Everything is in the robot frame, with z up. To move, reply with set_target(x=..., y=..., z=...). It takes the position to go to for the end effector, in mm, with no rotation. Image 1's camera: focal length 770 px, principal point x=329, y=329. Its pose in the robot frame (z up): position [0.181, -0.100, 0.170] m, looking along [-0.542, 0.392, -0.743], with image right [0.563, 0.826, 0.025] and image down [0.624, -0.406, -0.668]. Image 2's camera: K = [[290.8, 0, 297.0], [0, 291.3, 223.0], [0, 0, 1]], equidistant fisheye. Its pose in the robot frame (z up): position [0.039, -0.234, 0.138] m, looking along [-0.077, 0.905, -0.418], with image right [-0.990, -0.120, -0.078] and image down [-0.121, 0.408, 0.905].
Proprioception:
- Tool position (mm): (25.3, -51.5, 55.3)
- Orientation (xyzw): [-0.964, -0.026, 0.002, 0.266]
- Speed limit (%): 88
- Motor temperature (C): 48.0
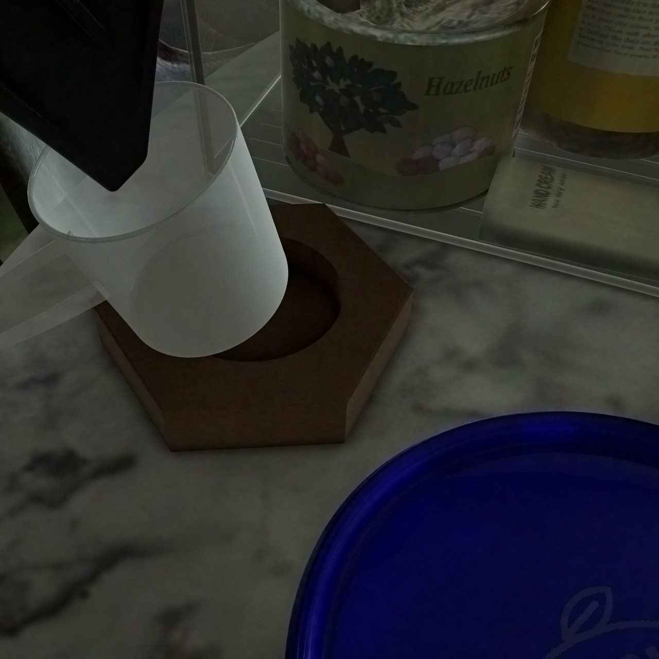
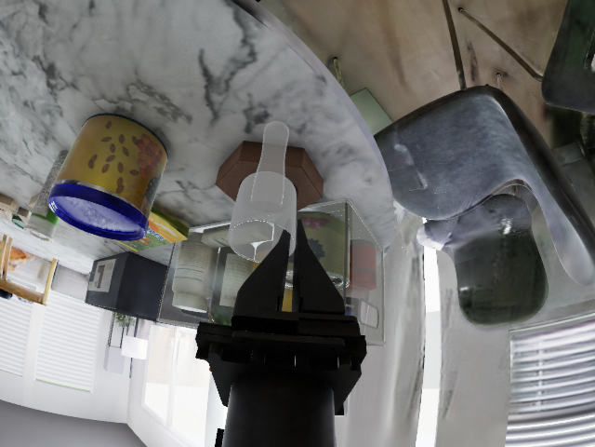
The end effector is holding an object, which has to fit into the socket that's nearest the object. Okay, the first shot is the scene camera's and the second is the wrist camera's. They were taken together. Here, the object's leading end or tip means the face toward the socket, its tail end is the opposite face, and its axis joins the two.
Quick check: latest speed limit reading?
88%
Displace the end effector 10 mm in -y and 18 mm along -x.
set_target(x=7.3, y=-61.5, z=55.3)
